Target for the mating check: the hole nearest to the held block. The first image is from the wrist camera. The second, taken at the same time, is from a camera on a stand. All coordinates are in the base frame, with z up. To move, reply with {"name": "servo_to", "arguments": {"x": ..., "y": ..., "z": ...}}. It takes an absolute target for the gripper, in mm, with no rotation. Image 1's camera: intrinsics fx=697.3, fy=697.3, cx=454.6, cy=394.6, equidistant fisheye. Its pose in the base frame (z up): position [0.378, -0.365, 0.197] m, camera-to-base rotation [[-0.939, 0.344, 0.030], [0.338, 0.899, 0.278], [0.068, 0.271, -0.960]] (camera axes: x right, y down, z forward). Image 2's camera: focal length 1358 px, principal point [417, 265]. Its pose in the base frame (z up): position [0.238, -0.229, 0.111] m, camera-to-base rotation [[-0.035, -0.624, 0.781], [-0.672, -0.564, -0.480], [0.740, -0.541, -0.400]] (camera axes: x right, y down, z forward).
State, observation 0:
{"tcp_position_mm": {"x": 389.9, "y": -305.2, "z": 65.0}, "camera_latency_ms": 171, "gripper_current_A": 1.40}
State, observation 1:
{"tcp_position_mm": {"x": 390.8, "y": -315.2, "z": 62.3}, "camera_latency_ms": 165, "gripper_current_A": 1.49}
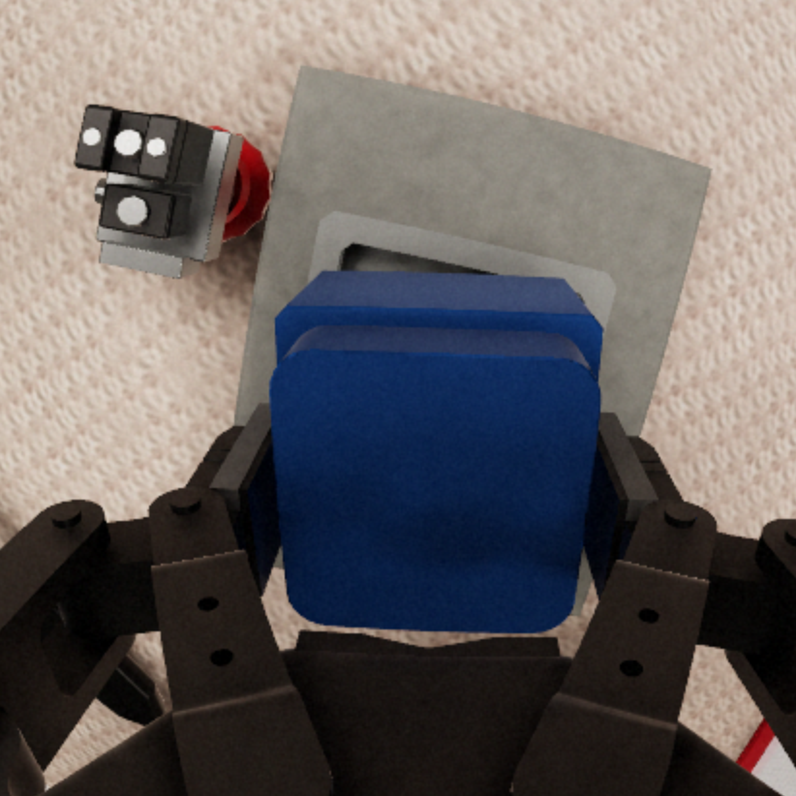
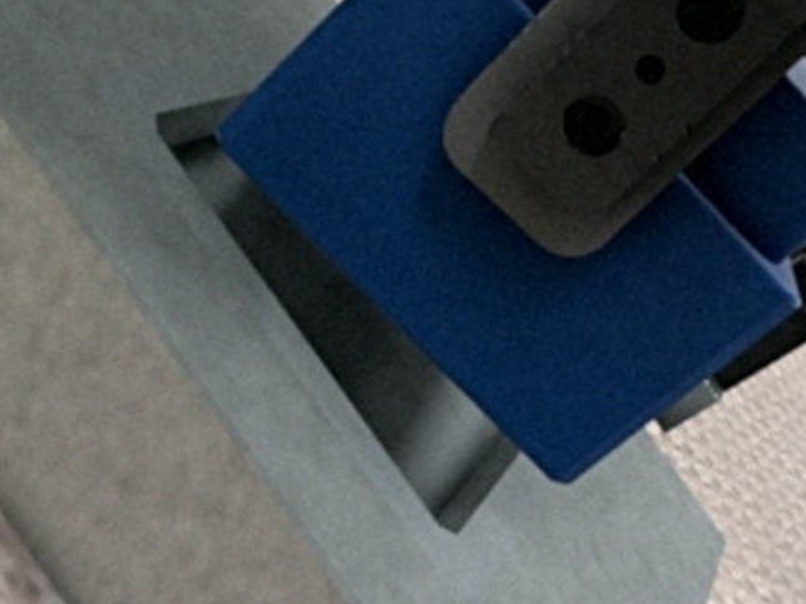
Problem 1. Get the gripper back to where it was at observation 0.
{"name": "servo_to", "arguments": {"x": 389.9, "y": -305.2, "z": 65.0}}
